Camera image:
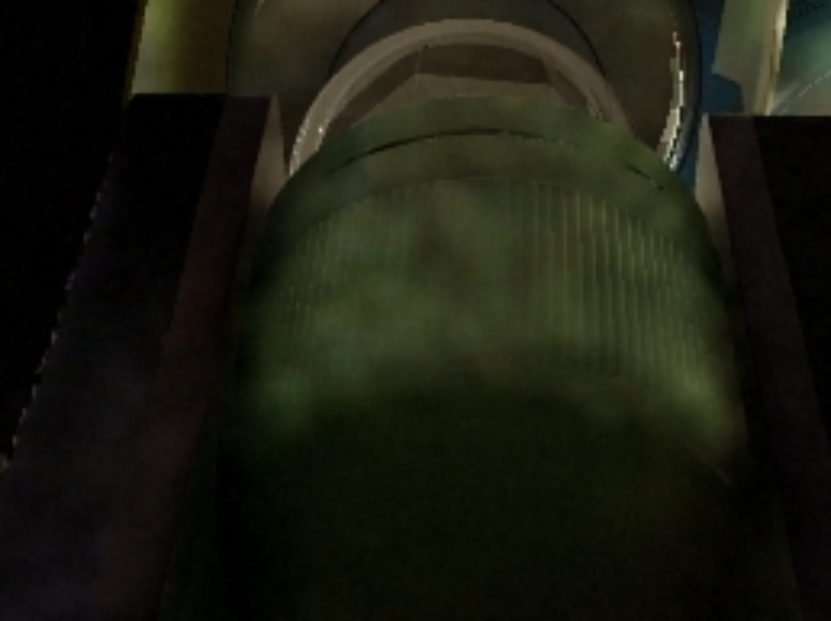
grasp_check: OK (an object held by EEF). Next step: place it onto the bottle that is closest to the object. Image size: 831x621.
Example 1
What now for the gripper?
Tilt the object's tail end 23° toward the top of the picture, pivoting on its leading end. Then push it straight on.
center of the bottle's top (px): [469, 239]
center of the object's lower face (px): [486, 289]
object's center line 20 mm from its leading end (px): [484, 579]
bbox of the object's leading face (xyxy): [253, 93, 718, 452]
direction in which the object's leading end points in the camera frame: [-0.03, -0.62, 0.78]
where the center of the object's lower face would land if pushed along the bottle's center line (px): [484, 244]
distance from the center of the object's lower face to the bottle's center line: 0.9 mm
